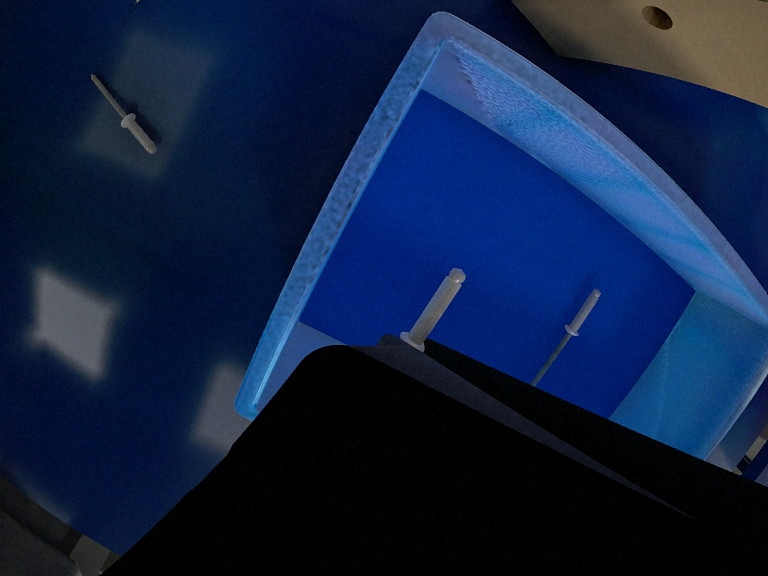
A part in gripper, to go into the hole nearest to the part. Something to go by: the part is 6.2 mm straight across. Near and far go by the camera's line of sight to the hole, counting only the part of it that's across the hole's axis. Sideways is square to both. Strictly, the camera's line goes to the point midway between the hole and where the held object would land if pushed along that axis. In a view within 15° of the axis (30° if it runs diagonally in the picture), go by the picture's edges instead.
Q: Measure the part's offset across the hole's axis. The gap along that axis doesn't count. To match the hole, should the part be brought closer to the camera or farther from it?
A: Farther

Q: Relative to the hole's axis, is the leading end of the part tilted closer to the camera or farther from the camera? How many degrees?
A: 0°
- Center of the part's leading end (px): [461, 269]
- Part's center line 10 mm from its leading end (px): [433, 312]
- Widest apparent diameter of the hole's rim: 34 px
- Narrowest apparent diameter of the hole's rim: 19 px
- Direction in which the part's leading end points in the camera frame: [0.50, -0.82, -0.28]
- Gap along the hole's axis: 72.1 mm
